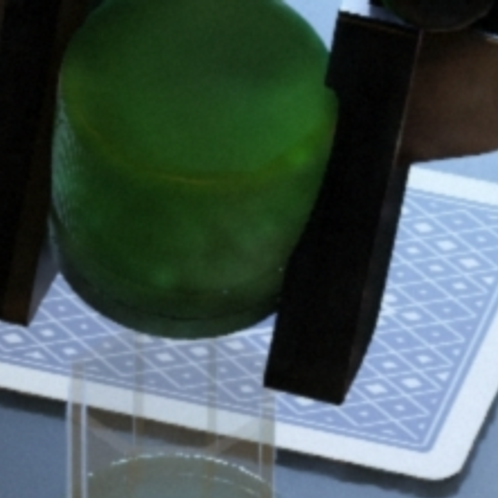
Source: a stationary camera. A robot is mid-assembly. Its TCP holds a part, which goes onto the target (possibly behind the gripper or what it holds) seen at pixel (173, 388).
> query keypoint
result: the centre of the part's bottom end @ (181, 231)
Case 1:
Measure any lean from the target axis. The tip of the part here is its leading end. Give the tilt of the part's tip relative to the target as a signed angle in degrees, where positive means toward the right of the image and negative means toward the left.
-4°
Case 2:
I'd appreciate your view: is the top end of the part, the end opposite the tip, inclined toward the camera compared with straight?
Yes
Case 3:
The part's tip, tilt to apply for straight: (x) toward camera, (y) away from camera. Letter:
x
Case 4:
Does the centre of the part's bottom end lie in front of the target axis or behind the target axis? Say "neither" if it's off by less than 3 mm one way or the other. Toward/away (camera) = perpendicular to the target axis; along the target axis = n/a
behind
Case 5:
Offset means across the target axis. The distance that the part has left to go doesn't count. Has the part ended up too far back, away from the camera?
Yes
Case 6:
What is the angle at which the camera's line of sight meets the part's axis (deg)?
37°
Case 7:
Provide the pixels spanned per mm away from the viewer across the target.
6.9
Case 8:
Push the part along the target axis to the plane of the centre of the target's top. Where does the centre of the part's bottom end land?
(181, 355)
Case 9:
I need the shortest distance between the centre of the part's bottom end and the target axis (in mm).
5 mm
